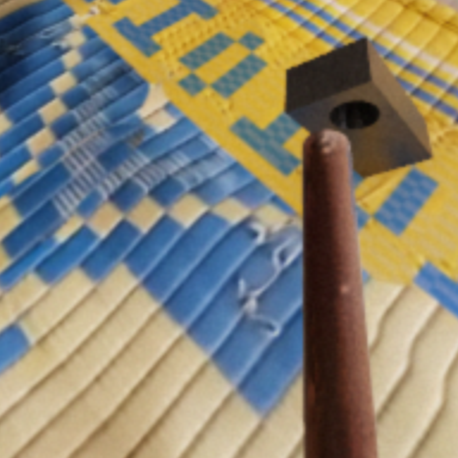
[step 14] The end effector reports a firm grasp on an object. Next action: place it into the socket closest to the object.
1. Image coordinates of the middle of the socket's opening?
(354, 115)
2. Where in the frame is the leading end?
(325, 142)
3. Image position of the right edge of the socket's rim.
(380, 114)
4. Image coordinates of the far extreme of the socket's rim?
(355, 129)
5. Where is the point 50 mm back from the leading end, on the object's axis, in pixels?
(331, 254)
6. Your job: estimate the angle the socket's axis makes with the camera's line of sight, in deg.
56°
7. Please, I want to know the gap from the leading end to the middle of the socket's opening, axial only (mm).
21 mm
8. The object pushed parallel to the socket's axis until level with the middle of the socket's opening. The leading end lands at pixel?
(324, 105)
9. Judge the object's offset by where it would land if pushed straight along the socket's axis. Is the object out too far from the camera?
No
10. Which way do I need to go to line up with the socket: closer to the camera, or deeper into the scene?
Deeper into the scene.
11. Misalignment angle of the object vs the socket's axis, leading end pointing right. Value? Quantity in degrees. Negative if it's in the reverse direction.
-1
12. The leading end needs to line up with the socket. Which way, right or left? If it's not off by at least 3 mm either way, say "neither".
Right
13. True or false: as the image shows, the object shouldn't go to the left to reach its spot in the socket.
True
